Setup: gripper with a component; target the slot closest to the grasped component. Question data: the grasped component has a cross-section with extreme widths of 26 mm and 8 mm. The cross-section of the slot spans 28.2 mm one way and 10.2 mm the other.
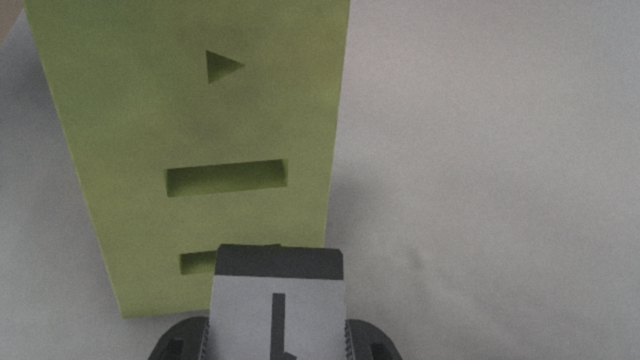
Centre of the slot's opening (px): (227,178)
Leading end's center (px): (279,255)
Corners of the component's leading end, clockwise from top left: (218,241), (341,246), (338,269), (218,264)
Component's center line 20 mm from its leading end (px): (277,336)
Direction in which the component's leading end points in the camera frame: [-0.02, -0.69, 0.72]
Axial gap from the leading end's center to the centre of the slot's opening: 23 mm
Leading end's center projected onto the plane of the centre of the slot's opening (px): (266,174)

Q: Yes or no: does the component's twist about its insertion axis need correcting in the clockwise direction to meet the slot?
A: No

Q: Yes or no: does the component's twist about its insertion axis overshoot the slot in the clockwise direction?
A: Yes

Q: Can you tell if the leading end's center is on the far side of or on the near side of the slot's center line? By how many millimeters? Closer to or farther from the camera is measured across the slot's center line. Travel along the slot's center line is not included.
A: 0 mm

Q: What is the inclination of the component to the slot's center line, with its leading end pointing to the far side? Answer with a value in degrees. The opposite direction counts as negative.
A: 7

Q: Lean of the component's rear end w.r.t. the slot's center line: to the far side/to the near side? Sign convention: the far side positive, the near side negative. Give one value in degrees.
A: -7
